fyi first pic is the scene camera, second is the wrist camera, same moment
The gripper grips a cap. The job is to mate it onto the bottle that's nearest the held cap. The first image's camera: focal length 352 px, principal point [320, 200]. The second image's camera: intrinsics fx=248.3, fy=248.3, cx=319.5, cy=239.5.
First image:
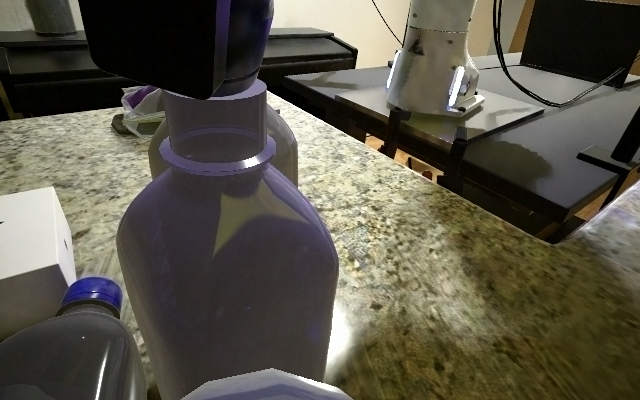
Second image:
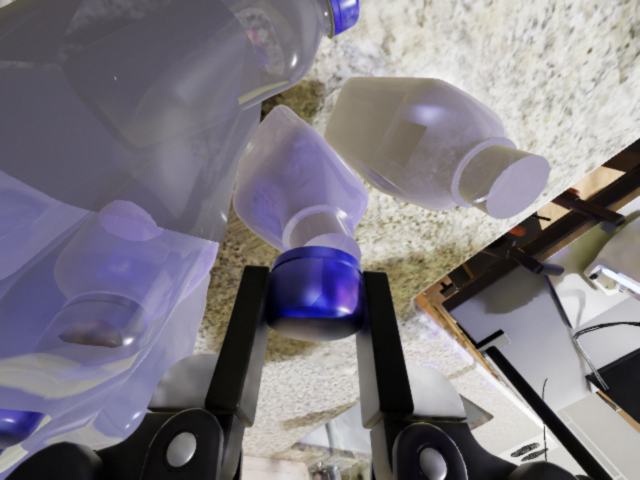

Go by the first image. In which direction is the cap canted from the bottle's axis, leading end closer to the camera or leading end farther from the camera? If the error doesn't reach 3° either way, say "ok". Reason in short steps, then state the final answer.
If it were straight, the cap would be seen about 79° from end-on
It's seen about 60° from end-on
Its back end leans 79 - 60 = 19° closer to the camera, so its leading end points farther from the camera
=> farther

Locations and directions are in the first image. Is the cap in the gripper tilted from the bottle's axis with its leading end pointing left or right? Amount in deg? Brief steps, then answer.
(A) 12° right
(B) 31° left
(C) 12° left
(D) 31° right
Leading end at [191, 54]
10 mm back along its center line: [197, 11]
If it were straight, that would be at [186, 4]
The difference has a component of 10.6 px right
At about 5.01 px/mm, that's 10.6 / 5.01 = 2.1 mm
Its back end leans asin(2.1 / 10) = 12° that way, so its leading end points left
=> C

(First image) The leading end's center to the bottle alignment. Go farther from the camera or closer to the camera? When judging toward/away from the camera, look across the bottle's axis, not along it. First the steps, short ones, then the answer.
The first image: leading end at [191, 54], bottle at [215, 84]
The second image: leading end at [316, 272], bottle at [328, 262]
Let g be the gap along the axis, d the offset away from the first image's camera, and s the offset to the right in the first image
s ≈ -4.9 mm
In the first image it looks 6.5 mm out along the axis: 0.96 g + 0.27 d + 0.01 s = 6.5
In the second image it looks -5.1 mm across the axis (right is positive): 1.0 d + 0.05 s = -5.1
Solving: g = 8.2 mm, d = -4.9 mm
=> farther
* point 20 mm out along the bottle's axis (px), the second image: [344, 301]
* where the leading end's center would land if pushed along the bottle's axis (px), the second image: [312, 258]
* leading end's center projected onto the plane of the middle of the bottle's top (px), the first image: [195, 89]

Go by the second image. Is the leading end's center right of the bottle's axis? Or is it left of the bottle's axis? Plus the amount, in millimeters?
5.3 mm left
